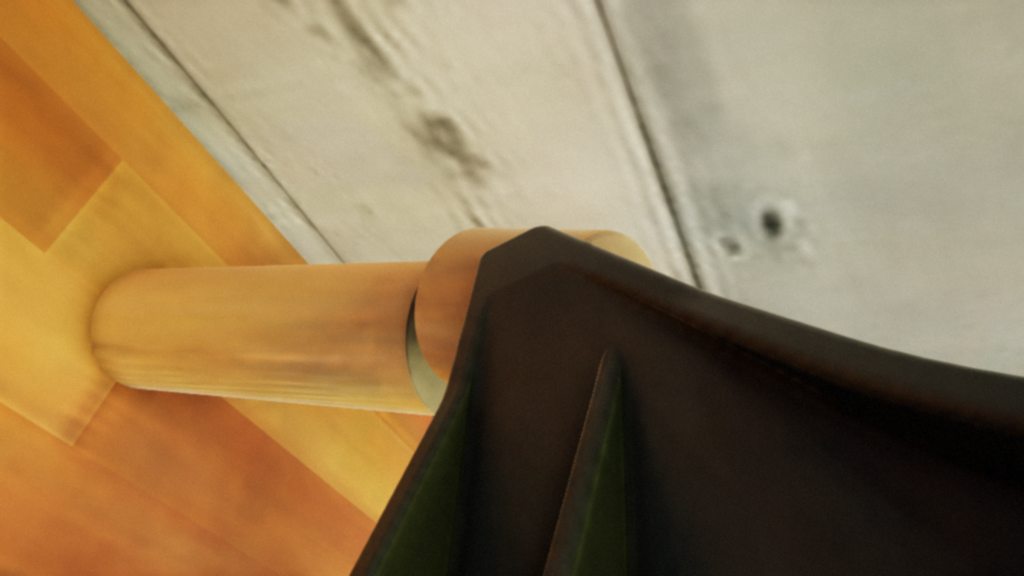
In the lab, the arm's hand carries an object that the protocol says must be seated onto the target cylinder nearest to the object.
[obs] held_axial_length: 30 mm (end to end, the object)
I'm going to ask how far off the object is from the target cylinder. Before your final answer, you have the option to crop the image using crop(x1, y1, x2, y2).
crop(260, 90, 670, 500)
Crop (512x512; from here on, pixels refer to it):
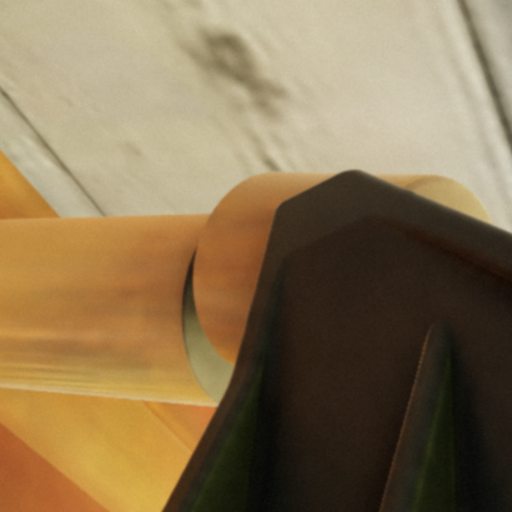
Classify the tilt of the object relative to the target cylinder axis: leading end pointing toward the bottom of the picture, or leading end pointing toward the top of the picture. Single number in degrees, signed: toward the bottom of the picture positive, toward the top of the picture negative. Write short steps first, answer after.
Leading end at (274, 273)
10 mm back along its center line: (323, 280)
If it were straight, that would be at (337, 274)
The difference has a component of 6.6 px toward the bottom of the picture
At about 7.38 px/mm, that's 6.6 / 7.38 = 0.9 mm
Its rear end leans asin(0.9 / 10) = 5° that way, so its leading end points toward the top of the picture
So: -5
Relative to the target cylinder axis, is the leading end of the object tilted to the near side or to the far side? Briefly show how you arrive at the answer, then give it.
If it were straight, the object would be seen about 58° from end-on
It's seen about 42° from end-on
Its rear end leans 58 - 42 = 16° to the near side, so its leading end points to the far side
So: far side
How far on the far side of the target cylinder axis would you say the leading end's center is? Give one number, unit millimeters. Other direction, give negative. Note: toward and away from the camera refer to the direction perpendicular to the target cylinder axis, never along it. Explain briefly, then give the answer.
Leading end at (274, 273), target cylinder at (242, 310)
Gap along the axis ≈ 9.4 mm
Pushed straight on, it lands at (220, 272)
Its miss has a component of 22.8 px to the near side
Scale that way ≈ 3.77 px/mm
Offset = 22.8 / 3.77 = 6.0 mm
So: -6.0
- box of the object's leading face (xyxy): [192, 171, 345, 373]
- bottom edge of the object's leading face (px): (266, 374)
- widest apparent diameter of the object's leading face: 203 px
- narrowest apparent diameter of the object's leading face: 151 px
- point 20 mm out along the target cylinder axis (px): (360, 313)
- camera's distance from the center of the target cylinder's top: 14.6 cm
